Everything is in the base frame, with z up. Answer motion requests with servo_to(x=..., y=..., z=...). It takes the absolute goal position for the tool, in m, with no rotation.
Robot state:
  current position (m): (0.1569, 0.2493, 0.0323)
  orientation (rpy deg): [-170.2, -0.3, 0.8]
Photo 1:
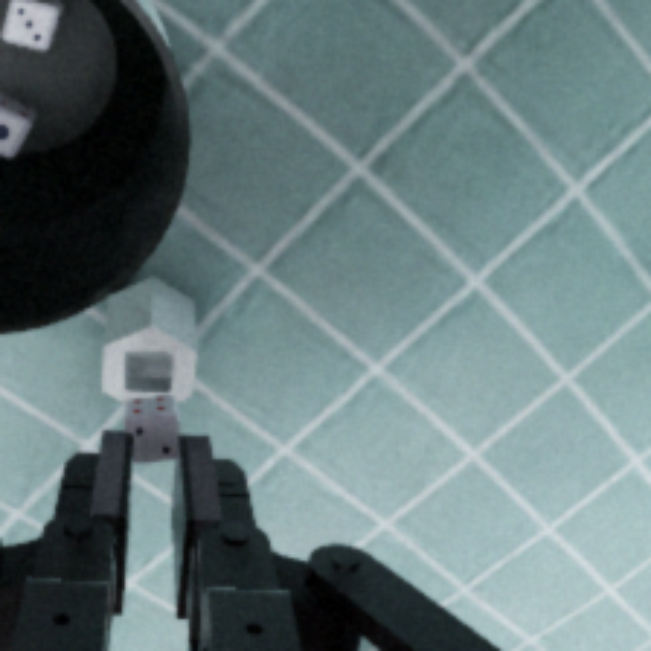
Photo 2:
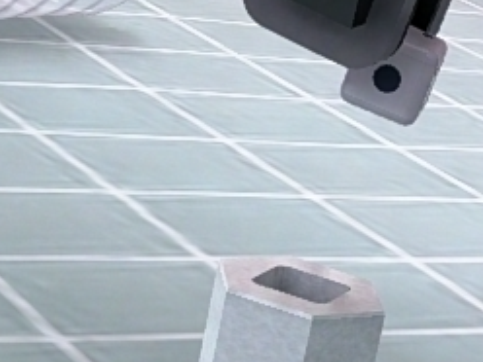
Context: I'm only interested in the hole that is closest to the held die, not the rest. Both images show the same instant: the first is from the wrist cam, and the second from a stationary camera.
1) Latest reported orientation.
[-170.2, -0.3, 0.8]

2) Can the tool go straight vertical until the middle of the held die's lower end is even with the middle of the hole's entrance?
servo_to(x=0.1569, y=0.2493, z=0.0037)

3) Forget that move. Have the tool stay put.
servo_to(x=0.1569, y=0.2493, z=0.0323)
